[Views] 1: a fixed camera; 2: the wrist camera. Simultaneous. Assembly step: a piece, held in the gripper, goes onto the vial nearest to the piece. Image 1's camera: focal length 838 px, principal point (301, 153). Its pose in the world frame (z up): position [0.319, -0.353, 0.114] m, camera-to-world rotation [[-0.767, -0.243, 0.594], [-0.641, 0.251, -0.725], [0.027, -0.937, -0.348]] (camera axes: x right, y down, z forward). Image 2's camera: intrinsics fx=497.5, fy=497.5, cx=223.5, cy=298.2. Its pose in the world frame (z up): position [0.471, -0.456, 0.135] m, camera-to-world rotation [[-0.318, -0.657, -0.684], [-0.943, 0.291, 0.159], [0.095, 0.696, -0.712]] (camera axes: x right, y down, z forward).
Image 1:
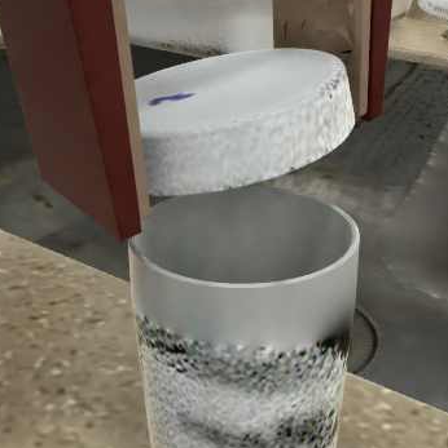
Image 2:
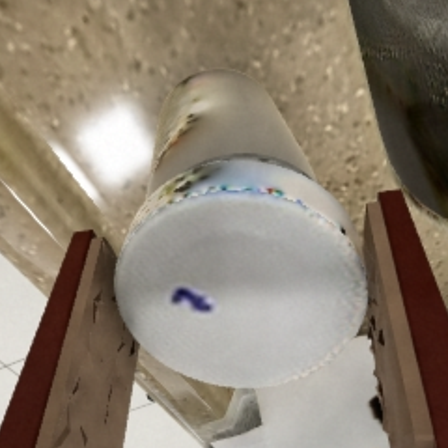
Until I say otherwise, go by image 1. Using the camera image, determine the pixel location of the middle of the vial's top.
(245, 228)
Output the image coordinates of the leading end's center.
(228, 141)
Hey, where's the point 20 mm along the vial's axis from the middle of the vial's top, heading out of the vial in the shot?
(245, 116)
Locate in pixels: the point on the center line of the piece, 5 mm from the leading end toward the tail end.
(222, 113)
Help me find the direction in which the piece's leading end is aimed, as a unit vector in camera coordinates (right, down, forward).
[0.17, 0.92, 0.35]
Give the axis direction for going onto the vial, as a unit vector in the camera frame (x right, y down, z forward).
[-0.03, 0.94, 0.35]
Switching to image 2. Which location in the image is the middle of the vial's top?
(238, 239)
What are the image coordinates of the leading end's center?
(242, 271)
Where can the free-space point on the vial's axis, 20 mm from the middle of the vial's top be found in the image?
(250, 307)
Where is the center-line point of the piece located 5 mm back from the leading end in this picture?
(240, 287)
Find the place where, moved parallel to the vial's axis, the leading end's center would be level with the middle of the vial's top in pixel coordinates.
(233, 223)
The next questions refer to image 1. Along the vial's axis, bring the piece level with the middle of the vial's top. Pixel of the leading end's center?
(228, 221)
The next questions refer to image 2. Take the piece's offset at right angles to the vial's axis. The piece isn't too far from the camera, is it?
No, it isn't.
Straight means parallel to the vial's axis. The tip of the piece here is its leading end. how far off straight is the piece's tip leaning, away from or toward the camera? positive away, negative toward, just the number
+7°
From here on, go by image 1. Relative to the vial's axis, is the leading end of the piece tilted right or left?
Right
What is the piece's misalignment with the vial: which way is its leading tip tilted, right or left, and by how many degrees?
Right, 12 degrees
